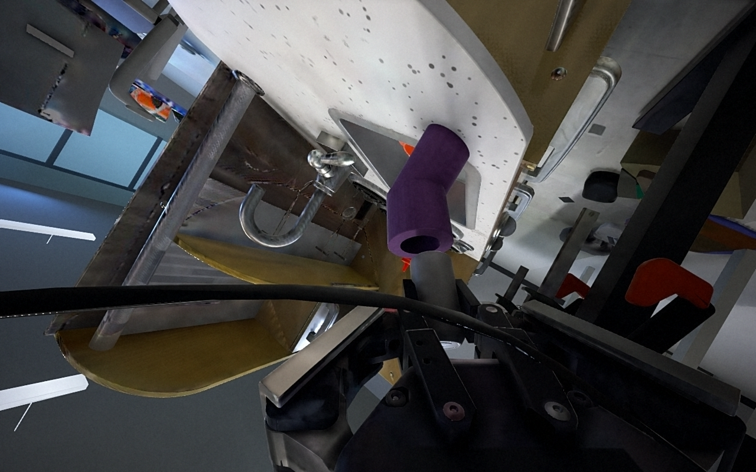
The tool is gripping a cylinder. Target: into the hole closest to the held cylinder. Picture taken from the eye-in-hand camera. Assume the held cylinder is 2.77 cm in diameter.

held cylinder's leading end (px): [430, 259]
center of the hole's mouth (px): [420, 245]
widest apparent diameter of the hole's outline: 40 px
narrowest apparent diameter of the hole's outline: 18 px
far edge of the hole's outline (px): [421, 253]
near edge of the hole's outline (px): [418, 235]
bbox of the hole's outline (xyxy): [400, 235, 440, 253]
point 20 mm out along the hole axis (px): [422, 271]
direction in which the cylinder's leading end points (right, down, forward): [0.01, -0.81, 0.58]
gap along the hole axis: 13.4 mm
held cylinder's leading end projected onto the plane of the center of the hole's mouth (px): [428, 242]
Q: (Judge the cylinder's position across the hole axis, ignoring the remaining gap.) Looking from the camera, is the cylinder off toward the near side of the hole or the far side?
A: Near side
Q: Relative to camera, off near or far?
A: Near
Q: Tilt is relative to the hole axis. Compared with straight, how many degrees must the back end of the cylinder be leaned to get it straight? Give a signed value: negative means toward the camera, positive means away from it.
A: +6°
